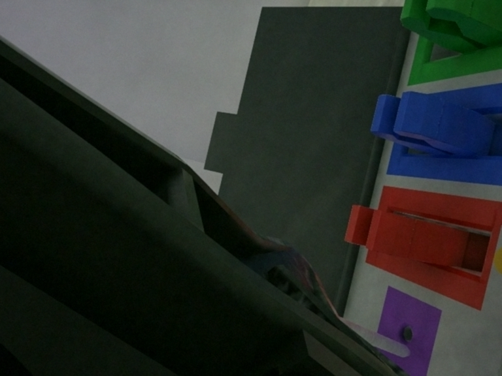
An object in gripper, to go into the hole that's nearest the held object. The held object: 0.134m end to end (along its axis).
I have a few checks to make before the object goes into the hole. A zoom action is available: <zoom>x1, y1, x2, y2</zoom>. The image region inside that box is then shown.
<zoom>320, 226, 470, 376</zoom>
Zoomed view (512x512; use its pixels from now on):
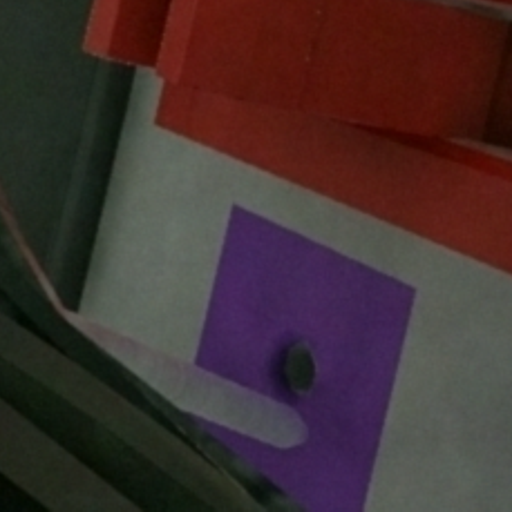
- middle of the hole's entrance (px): (287,367)
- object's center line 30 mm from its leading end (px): (171,380)
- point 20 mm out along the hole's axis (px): (164,354)
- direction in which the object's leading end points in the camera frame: [0.69, 0.42, 0.59]
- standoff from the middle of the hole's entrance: 5.5 mm
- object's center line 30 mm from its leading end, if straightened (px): (99,415)
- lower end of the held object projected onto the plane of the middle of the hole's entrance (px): (332,436)
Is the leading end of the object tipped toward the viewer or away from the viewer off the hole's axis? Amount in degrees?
away, 20°
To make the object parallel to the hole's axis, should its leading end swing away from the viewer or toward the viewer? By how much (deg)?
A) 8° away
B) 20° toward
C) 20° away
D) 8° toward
B
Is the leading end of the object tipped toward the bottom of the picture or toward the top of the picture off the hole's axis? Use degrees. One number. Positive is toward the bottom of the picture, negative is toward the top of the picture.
+9
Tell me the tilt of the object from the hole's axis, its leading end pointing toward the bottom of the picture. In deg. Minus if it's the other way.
+9
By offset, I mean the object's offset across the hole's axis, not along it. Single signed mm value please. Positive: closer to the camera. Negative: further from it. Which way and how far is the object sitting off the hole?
7.7
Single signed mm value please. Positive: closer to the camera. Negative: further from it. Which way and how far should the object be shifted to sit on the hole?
-7.7
